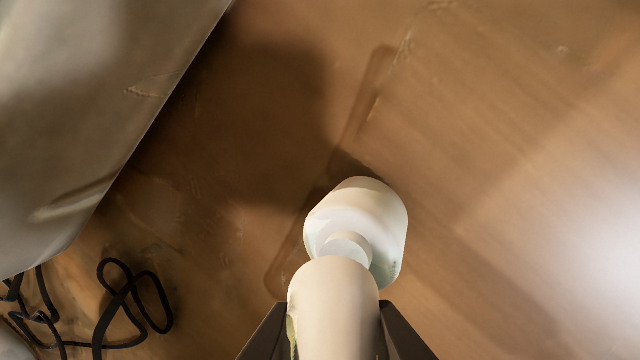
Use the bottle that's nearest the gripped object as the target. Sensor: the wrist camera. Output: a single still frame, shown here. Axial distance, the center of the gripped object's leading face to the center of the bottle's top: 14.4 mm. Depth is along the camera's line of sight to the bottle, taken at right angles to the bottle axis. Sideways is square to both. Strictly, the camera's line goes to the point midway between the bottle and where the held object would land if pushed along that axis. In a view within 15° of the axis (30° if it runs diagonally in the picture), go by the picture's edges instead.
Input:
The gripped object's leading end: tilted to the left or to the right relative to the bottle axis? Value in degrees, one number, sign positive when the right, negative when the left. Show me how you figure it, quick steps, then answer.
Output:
Leading end at (333, 292)
20 mm back along its center line: (332, 345)
If it were straight, that would be at (312, 333)
The difference has a component of 23.5 px to the right
At about 4.49 px/mm, that's 23.5 / 4.49 = 5.2 mm
Its rear end leans asin(5.2 / 20) = 15° that way, so its leading end points to the left
Answer: -15

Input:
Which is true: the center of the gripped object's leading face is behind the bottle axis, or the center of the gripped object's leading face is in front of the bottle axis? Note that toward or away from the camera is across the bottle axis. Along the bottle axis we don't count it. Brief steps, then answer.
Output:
Leading end at (333, 292), bottle at (342, 262)
Gap along the axis ≈ 14.4 mm
Pushed straight on, it lands at (343, 271)
Its miss has a component of 6.7 px away from the viewer
Scale that way ≈ 2.98 px/mm
Offset = 6.7 / 2.98 = 2.2 mm
Answer: Behind

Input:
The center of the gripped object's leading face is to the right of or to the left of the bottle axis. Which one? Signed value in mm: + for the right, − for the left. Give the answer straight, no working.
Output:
+1.5

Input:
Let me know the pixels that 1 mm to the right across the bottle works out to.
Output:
3.3

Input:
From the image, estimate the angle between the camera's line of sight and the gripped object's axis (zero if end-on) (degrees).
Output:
35

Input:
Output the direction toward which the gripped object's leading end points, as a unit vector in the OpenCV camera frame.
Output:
[0.03, -0.34, 0.94]
